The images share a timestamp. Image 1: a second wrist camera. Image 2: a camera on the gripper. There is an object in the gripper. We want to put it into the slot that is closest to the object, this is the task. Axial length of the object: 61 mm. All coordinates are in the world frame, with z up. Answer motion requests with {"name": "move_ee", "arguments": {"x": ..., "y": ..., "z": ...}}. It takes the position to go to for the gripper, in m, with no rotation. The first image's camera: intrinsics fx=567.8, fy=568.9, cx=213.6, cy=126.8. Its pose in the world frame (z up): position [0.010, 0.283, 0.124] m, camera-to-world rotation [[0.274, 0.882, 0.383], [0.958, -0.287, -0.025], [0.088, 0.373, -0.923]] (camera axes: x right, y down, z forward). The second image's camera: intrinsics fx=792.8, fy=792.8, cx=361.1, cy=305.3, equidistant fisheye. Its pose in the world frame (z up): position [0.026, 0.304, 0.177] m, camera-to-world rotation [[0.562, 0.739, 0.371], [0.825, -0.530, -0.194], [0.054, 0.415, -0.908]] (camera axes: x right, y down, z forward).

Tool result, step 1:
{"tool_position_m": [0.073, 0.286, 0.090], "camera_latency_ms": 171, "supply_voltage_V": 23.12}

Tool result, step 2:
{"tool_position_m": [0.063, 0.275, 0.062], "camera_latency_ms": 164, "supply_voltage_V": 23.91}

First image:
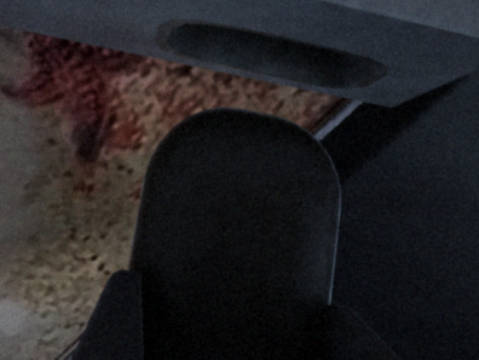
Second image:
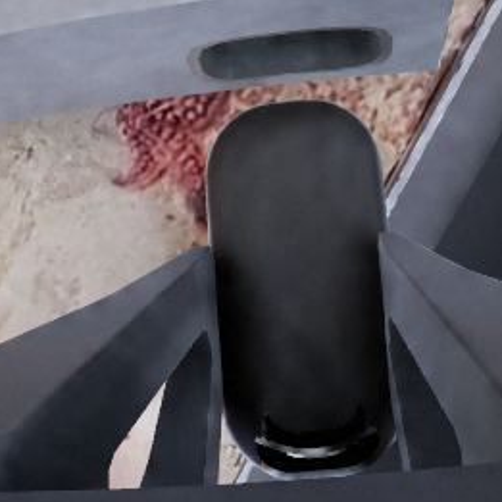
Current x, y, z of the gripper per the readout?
[0.063, 0.275, 0.062]
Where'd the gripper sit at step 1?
[0.073, 0.286, 0.090]
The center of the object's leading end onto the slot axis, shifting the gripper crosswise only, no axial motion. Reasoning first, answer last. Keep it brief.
Now at [0.063, 0.275, 0.062]
Move by [0.000, 0.001, 0.001]
x: 0.063 + 0.000 = 0.063
y: 0.275 + 0.001 = 0.276
z: 0.062 + 0.001 = 0.063
So: {"name": "move_ee", "arguments": {"x": 0.063, "y": 0.276, "z": 0.063}}
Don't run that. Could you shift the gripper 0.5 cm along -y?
{"name": "move_ee", "arguments": {"x": 0.063, "y": 0.270, "z": 0.062}}
